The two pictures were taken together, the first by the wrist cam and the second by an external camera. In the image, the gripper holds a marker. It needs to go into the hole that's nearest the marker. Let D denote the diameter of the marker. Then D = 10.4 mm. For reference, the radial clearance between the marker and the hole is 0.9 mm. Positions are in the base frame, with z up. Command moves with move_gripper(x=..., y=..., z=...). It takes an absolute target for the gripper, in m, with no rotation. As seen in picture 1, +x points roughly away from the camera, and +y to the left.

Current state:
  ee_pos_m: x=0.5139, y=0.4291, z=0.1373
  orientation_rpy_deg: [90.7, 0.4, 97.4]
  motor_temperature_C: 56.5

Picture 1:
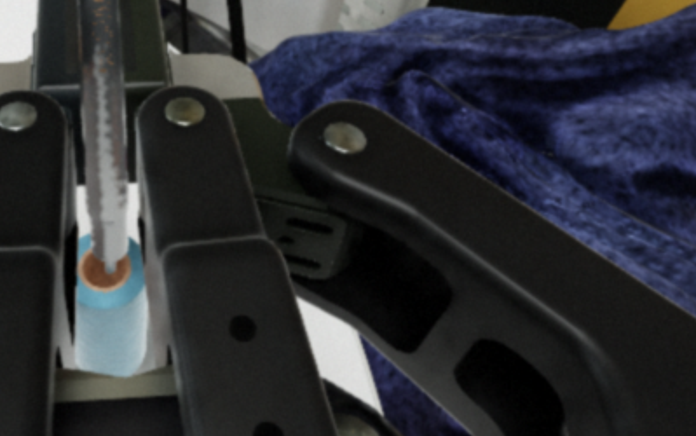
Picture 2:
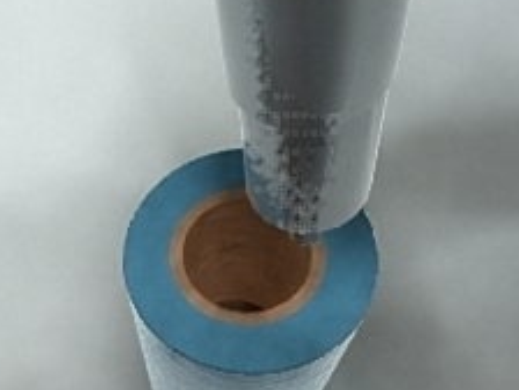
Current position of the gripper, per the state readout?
x=0.5139, y=0.4291, z=0.1373
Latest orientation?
[90.7, 0.4, 97.4]
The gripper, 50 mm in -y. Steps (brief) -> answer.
Now at x=0.5139, y=0.4291, z=0.1373
Move by x=0.0000, y=-0.0500, z=0.0000
x: 0.5139 + 0.0000 = 0.5139
y: 0.4291 - 0.0500 = 0.3791
z: 0.1373 + 0.0000 = 0.1373
Final answer: move_gripper(x=0.5139, y=0.3791, z=0.1373)
